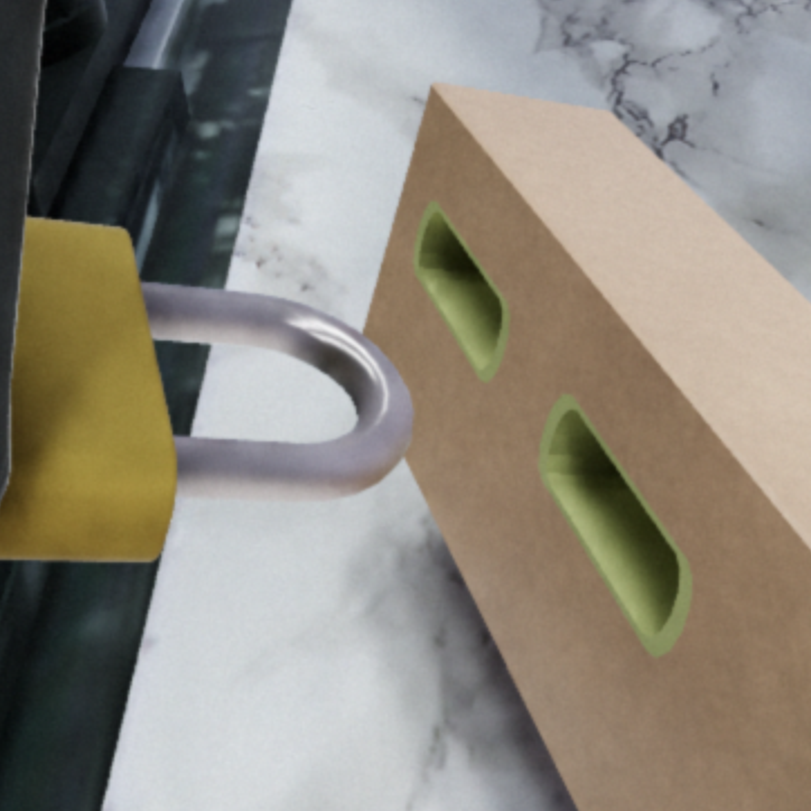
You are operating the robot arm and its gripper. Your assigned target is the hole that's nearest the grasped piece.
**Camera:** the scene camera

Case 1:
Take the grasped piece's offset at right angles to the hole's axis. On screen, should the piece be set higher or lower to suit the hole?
lower
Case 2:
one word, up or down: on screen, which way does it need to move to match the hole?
down
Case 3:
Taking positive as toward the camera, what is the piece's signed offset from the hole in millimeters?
+6 mm
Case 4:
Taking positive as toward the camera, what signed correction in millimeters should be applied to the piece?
-6 mm
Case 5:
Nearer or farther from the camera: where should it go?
farther
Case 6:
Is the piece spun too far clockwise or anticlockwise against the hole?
clockwise
